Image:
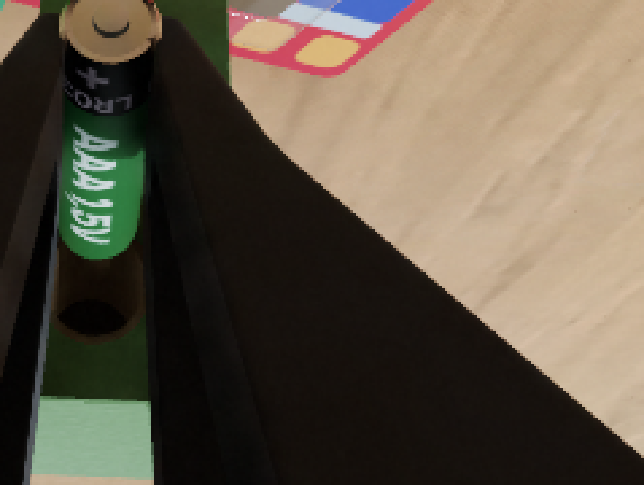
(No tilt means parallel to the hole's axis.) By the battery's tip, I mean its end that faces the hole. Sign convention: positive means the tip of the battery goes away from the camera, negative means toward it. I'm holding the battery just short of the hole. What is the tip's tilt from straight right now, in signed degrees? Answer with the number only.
-4
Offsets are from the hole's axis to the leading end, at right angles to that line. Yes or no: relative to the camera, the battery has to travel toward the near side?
Yes
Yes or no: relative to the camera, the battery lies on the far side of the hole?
Yes
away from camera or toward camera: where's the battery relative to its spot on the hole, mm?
away from camera, 6.4 mm
